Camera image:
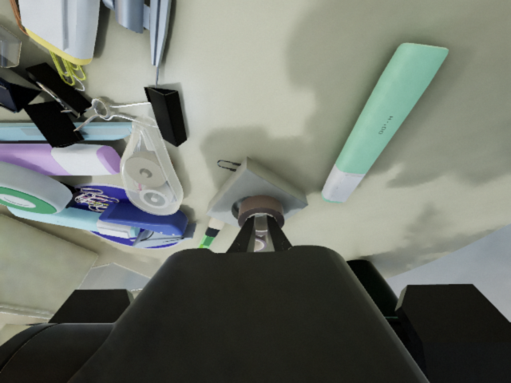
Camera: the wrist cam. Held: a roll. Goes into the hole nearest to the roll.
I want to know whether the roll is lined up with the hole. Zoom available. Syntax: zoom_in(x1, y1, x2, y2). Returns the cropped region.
zoom_in(220, 160, 320, 260)
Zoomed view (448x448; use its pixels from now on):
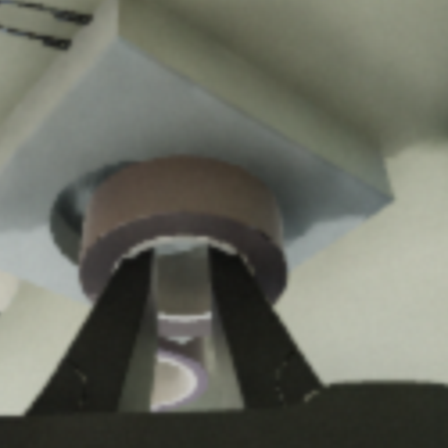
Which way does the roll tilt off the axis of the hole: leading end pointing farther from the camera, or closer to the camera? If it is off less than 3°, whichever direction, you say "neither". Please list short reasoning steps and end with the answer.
If it were straight, the roll would be seen about 51° from end-on
It's seen about 50° from end-on
Its back end leans 51 - 50 = 1° closer to the camera, so its leading end points farther from the camera
=> neither
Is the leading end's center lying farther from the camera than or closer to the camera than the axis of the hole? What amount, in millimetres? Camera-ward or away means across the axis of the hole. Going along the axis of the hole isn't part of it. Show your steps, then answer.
Leading end at (182, 223), hole at (148, 229)
Gap along the axis ≈ 1.3 mm
Pushed straight in, it lands at (182, 218)
Its miss has a component of 10.3 px closer to the camera
Scale that way ≈ 2.98 px/mm
Offset = 10.3 / 2.98 = 3.5 mm
=> closer, 3.5 mm
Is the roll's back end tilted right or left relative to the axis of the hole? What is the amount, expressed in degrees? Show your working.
Leading end at (182, 223)
10 mm back along its center line: (182, 261)
If it were straight, that would be at (183, 262)
The difference has a component of 0.7 px left
At about 4.98 px/mm, that's 0.7 / 4.98 = 0.1 mm
Its back end leans asin(0.1 / 10) = 1° that way, so its leading end points right
=> left, 1°
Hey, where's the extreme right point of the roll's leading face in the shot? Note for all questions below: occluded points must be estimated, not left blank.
(280, 224)
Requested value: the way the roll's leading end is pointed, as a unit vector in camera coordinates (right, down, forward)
[0.02, -0.69, 0.73]
